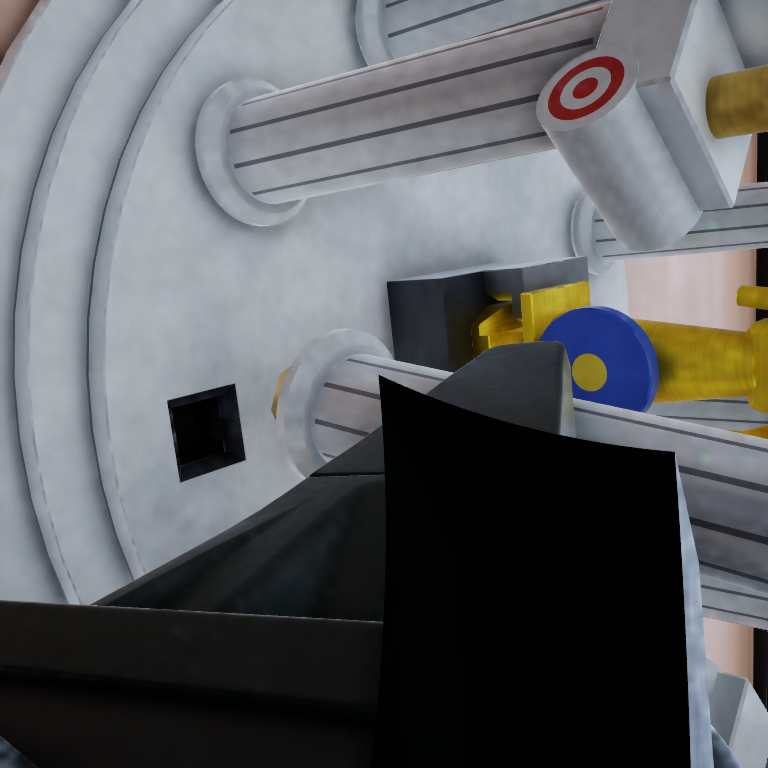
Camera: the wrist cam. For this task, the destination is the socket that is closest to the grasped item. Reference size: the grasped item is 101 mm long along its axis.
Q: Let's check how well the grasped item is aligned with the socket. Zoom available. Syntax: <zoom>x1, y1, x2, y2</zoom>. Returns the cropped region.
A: <zoom>140, 260, 470, 590</zoom>
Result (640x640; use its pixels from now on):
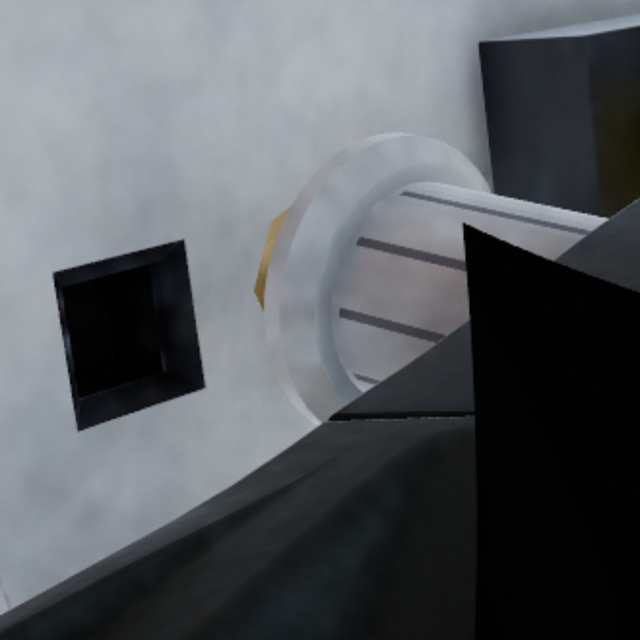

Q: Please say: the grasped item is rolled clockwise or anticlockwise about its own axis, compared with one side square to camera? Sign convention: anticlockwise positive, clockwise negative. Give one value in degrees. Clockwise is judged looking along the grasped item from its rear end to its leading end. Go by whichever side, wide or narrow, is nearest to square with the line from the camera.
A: 1

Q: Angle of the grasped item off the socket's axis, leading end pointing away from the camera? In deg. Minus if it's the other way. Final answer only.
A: 0

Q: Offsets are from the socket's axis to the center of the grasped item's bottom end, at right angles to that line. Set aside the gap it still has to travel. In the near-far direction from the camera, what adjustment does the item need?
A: Move it nearer the camera.

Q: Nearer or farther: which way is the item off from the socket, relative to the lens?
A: Farther

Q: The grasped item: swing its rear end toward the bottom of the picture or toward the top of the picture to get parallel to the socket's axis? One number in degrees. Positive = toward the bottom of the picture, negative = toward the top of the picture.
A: -7

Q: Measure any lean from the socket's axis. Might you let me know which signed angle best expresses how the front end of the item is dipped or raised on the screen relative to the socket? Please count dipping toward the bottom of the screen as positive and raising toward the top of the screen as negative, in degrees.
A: -7°

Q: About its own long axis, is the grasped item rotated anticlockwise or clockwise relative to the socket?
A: clockwise

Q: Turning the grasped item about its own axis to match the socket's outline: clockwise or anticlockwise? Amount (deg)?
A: 22° anticlockwise
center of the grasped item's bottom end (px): (289, 262)
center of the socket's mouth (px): (132, 333)
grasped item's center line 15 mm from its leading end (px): (400, 290)
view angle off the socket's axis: 36°
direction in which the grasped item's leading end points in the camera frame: [-0.72, -0.15, 0.68]
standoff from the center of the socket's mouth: 0.0148 m
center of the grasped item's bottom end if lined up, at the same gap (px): (231, 345)
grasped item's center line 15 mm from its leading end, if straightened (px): (404, 270)
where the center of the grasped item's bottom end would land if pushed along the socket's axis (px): (190, 255)
